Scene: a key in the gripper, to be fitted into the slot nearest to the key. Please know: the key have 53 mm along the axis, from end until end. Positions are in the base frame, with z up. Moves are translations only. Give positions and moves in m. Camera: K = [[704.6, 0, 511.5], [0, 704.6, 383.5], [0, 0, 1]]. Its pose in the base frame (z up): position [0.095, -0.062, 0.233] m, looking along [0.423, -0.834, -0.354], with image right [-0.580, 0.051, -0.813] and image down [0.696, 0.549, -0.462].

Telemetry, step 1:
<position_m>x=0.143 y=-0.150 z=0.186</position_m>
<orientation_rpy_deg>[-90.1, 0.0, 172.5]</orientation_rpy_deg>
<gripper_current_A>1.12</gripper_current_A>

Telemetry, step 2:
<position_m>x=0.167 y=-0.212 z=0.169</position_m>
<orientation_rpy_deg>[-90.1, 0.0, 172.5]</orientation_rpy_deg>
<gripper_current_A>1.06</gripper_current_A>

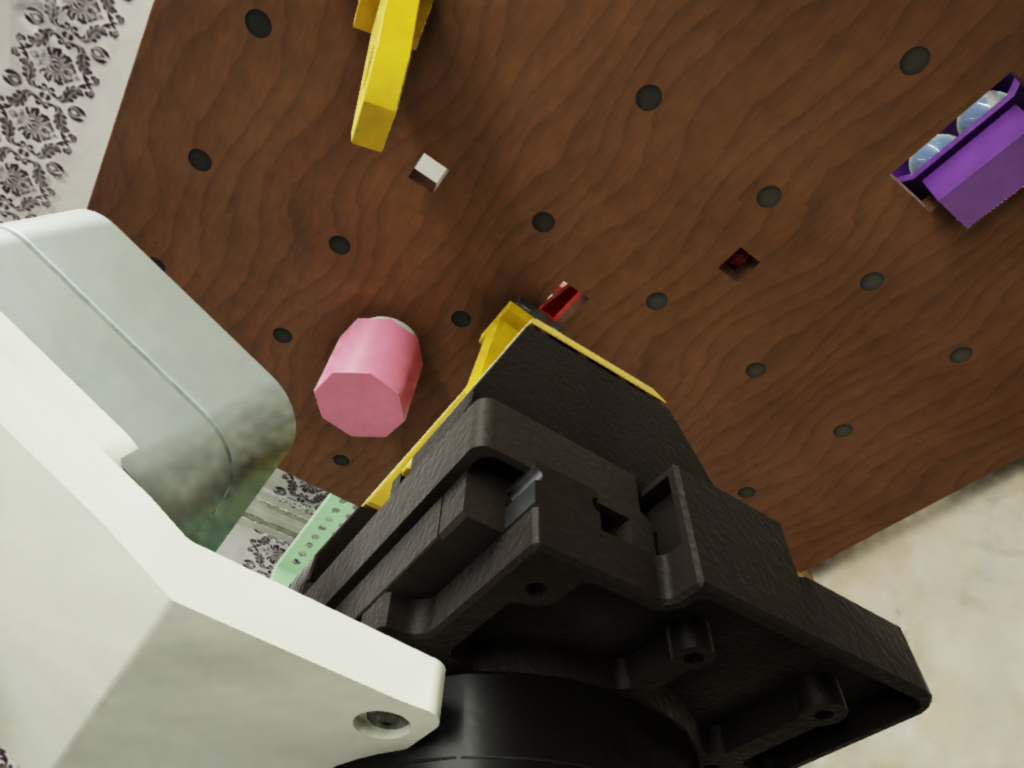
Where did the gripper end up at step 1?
x=0.143 y=-0.150 z=0.186
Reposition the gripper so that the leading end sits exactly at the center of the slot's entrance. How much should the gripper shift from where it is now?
x=-0.004 y=-0.001 z=-0.004
